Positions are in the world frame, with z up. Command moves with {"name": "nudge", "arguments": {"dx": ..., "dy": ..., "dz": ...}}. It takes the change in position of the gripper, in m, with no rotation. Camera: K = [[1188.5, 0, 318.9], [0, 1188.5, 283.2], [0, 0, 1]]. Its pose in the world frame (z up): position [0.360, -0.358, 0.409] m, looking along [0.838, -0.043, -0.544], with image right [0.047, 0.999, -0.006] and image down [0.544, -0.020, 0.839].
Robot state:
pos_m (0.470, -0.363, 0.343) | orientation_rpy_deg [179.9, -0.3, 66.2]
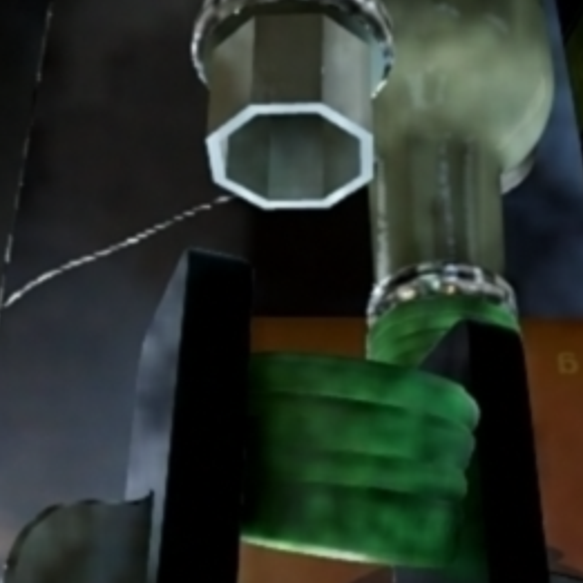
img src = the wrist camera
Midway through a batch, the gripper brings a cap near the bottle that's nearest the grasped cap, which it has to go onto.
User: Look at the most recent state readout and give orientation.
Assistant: [179.9, -0.3, 66.2]

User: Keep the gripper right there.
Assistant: {"name": "nudge", "arguments": {"dx": 0.000, "dy": 0.000, "dz": 0.000}}
